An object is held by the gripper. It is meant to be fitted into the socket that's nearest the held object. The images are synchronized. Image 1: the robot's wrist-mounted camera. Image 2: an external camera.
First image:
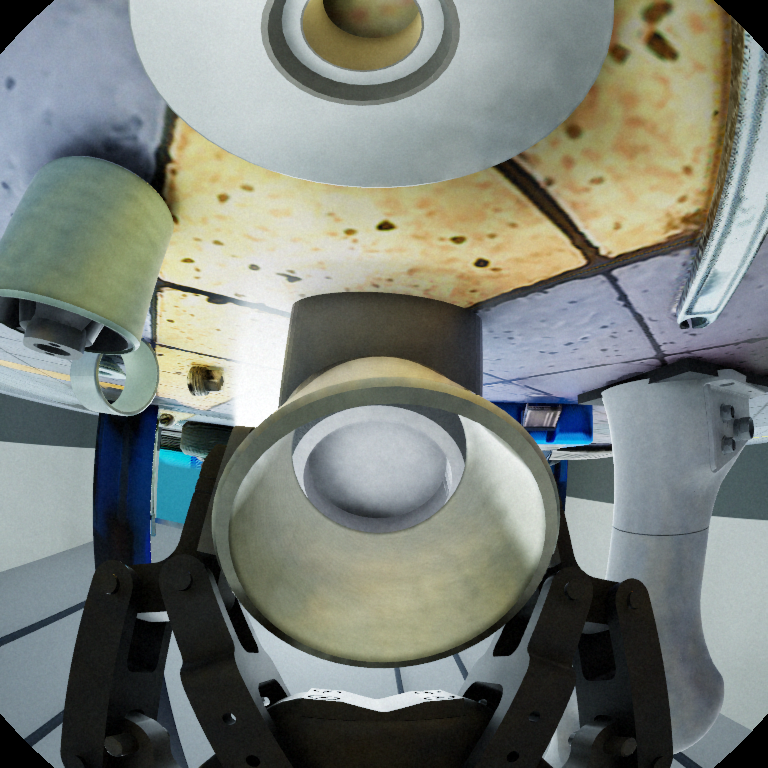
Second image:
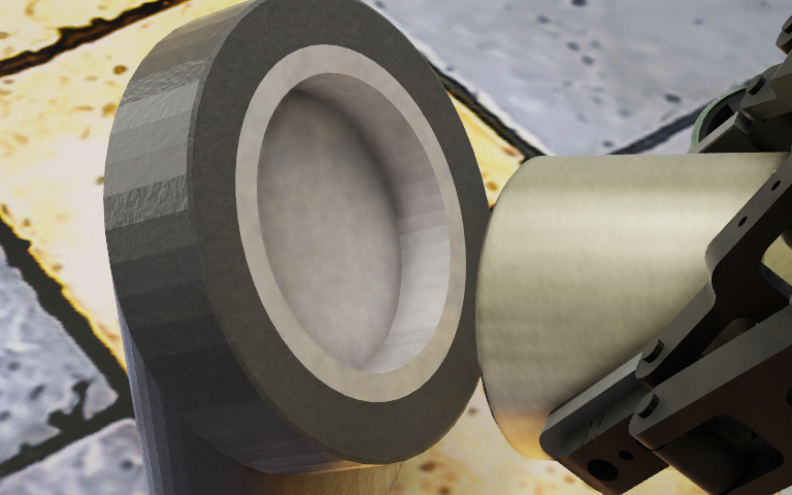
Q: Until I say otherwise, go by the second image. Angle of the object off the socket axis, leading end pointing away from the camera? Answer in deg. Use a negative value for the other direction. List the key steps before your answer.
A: If it were straight, the object would be seen about 58° from end-on
It's seen about 66° from end-on
Its tail end leans 66 - 58 = 8° away from the camera, so its leading end points towards the camera
So: -8

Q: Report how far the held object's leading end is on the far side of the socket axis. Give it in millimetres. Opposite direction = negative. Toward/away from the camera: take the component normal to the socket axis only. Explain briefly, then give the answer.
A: The second image: leading end at (538, 307), socket at (359, 221)
The first image: leading end at (379, 457), socket at (377, 485)
Let g be the gap along the axis, d the offset away from the second image's camera, and s the offset downward in the second image
s ≈ 27.7 mm
In the second image it looks 35.1 mm out along the axis: 0.8 g + 0.6 d - 0.03 s = 35.1
In the first image it looks -9.9 mm out along the axis: 0.62 g - 0.5 d - 0.61 s = -9.9
Solving: g = 28.7 mm, d = 21.6 mm
So: 21.6

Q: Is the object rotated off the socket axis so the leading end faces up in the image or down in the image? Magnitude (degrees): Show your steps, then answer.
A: Leading end at (538, 307)
30 mm back along its center line: (663, 310)
If it were straight, that would be at (653, 285)
The difference has a component of 27.6 px down in the image
At about 4.56 px/mm, that's 27.6 / 4.56 = 6.1 mm
Its tail end leans asin(6.1 / 30) = 12° that way, so its leading end points up in the image
So: 12° up
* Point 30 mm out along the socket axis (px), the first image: (376, 531)
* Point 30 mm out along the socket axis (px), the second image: (466, 196)
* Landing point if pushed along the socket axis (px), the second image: (437, 326)
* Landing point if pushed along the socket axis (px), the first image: (380, 419)

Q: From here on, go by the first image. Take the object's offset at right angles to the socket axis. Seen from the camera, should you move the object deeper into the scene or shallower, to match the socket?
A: Deeper

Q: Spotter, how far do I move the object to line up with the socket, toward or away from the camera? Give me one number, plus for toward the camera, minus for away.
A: -35.0 mm

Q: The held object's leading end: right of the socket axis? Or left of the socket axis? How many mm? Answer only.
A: 0.9 mm right
